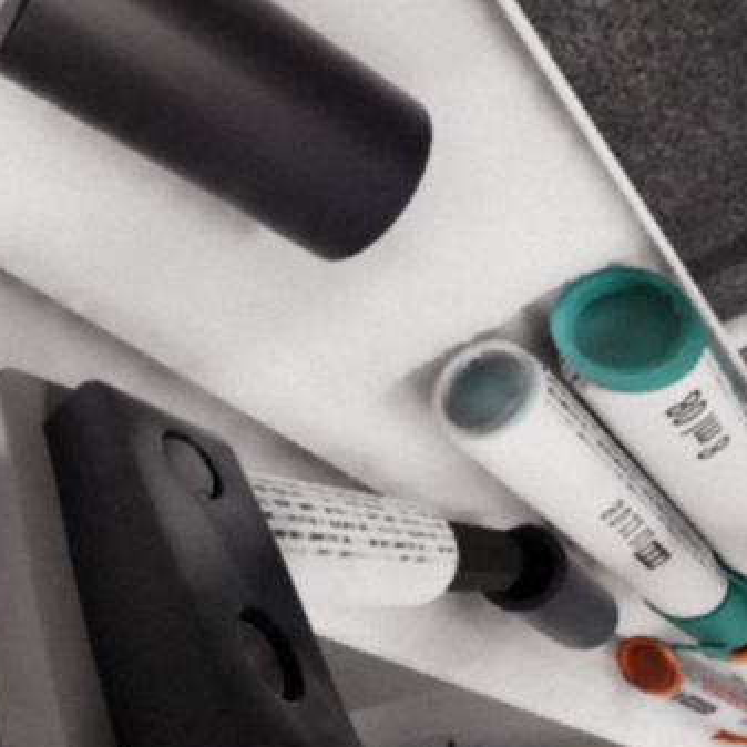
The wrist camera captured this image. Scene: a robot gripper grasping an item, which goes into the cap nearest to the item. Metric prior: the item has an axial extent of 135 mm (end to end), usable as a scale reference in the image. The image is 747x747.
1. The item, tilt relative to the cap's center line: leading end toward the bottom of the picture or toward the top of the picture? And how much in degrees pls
Up, 15 degrees
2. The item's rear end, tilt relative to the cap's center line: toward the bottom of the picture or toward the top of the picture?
Down
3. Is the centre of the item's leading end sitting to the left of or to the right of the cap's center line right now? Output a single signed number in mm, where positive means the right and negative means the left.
-2.8
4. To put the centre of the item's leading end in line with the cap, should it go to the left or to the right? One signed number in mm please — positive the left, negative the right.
-2.8
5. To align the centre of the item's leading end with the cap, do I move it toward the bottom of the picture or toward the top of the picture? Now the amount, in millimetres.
Up, 0.6 mm
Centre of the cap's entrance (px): (519, 566)
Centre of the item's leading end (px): (490, 560)
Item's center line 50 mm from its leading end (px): (377, 549)
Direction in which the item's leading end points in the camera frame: [0.67, 0.16, 0.72]
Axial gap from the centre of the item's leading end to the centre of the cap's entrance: 9.1 mm
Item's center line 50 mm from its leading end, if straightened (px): (374, 471)
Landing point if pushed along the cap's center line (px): (507, 572)
